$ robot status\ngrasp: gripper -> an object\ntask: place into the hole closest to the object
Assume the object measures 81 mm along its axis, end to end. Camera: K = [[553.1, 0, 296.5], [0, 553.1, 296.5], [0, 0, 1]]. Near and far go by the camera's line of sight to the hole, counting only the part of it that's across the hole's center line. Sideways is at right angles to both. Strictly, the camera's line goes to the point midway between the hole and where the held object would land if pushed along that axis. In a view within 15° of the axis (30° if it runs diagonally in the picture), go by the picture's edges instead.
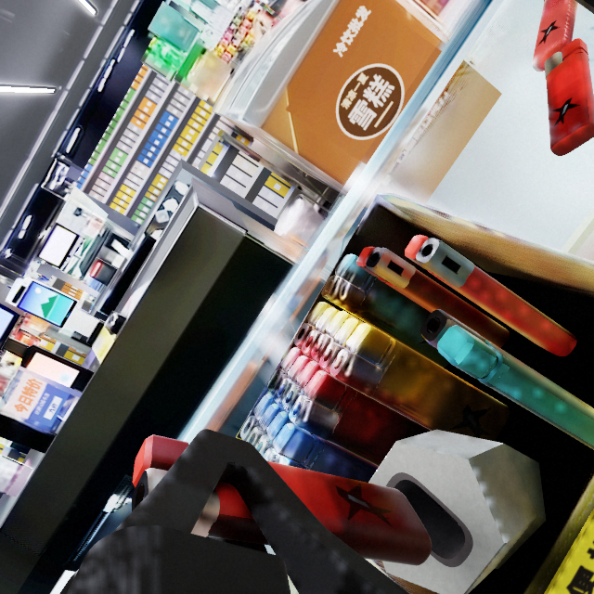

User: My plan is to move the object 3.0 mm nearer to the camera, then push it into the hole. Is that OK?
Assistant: No. That move goes the wrong way. Swing the object's rear end 26° toward the bottom of the picture and 10° nearer to the camera, pivoting on its leading end. Move the object 3.0 mm further from the camera. Then guide it straight in.
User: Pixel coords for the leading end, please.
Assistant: (409, 526)
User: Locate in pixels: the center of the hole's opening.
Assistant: (425, 518)
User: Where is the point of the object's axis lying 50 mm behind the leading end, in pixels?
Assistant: (258, 498)
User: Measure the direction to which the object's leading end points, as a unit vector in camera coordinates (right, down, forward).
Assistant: [0.84, 0.32, 0.44]
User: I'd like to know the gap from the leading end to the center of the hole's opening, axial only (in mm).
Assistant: 15.3 mm
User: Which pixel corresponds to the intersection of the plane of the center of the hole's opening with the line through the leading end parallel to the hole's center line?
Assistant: (432, 513)
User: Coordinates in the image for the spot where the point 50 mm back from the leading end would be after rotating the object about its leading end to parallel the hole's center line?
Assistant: (304, 585)
